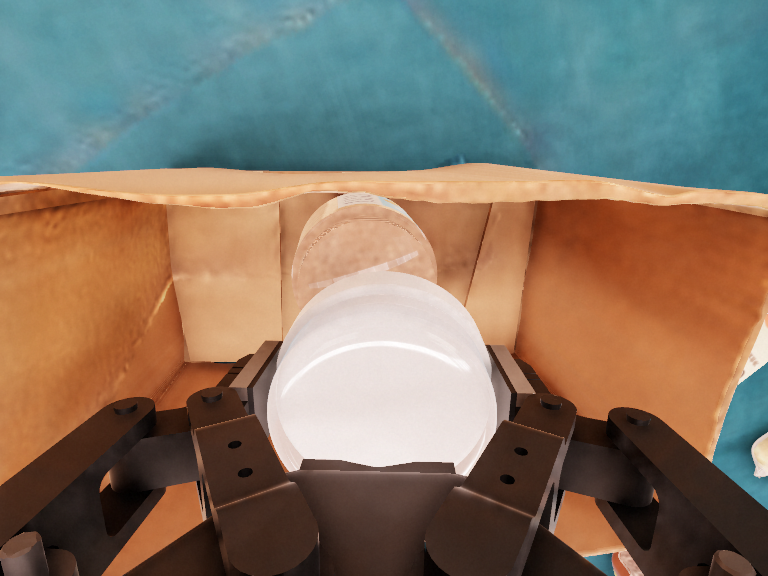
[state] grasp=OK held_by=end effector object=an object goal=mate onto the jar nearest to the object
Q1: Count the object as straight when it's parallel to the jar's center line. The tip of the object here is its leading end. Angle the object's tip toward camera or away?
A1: toward

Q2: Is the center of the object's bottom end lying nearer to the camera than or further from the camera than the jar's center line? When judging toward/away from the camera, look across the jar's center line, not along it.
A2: Further

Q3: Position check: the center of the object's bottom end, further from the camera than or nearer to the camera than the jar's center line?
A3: Further

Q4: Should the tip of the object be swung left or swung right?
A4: It should be swung left.

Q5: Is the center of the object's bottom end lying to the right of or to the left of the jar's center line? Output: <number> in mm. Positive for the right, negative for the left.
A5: 0.2
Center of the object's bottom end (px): (384, 366)
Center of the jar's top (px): (368, 290)
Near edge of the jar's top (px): (353, 222)
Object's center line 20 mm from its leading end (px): (382, 397)
